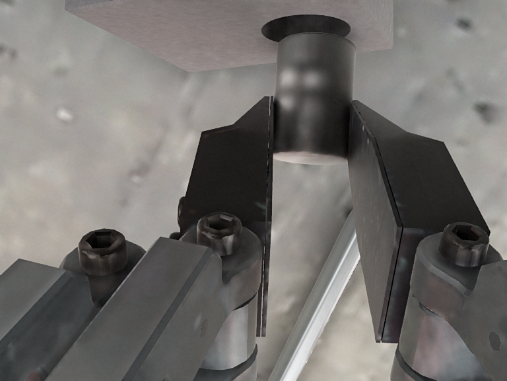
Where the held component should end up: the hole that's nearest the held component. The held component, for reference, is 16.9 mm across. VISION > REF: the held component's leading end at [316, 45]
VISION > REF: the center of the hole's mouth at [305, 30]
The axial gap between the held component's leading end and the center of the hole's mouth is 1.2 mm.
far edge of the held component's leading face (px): [316, 57]
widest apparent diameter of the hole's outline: 89 px
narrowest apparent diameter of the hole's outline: 31 px
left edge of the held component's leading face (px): [278, 43]
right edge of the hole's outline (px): [350, 30]
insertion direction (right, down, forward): [0.01, -1.00, 0.08]
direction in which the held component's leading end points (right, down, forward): [0.08, -0.99, 0.08]
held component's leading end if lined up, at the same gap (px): [305, 36]
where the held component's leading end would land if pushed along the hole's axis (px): [316, 39]
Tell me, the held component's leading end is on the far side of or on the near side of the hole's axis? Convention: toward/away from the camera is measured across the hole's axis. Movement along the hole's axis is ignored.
far side
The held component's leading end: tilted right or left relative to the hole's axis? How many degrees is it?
4° right
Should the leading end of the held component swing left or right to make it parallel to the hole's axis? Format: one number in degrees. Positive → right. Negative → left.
-4
